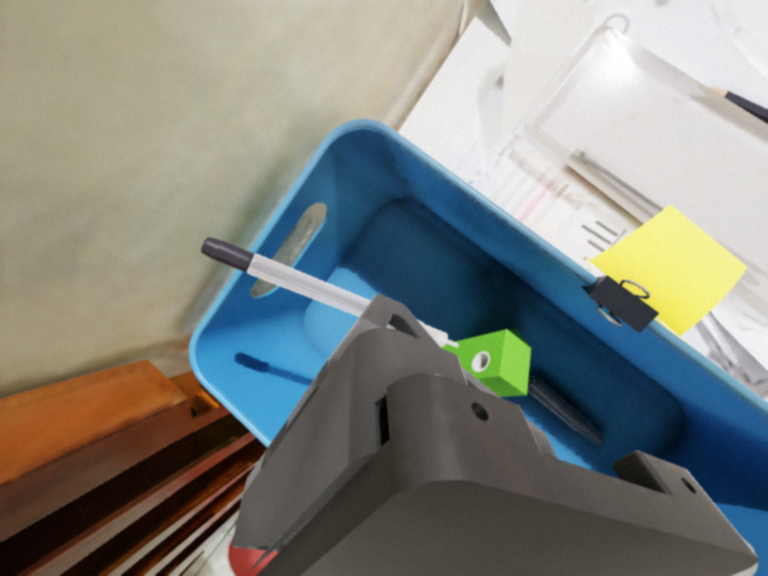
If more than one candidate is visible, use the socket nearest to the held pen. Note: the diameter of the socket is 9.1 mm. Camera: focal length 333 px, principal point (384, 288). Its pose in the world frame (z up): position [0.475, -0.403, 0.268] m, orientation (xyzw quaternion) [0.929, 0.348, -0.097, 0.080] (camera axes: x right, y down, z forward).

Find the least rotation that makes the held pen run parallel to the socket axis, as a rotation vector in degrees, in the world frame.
[-5, -3, -10]
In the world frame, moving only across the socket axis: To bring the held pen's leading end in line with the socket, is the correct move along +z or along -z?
-z
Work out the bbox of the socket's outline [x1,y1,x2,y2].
[473, 353, 488, 370]
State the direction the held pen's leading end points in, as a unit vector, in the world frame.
[0.84, 0.19, -0.51]
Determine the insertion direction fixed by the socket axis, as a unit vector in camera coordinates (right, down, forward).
[0.76, 0.55, 0.35]
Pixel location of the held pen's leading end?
(458, 345)
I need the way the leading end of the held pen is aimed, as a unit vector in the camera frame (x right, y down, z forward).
[0.86, 0.37, 0.35]
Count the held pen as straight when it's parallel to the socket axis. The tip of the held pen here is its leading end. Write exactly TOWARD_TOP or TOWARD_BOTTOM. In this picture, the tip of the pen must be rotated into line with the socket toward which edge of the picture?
TOWARD_BOTTOM
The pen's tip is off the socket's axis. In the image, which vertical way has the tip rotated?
Up
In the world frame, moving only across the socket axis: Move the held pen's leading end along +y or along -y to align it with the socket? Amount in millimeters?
0.5 mm -y
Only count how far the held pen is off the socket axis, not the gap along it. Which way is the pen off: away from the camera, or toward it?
toward
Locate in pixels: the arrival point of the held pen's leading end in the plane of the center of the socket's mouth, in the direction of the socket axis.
(483, 363)
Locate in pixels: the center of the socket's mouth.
(480, 361)
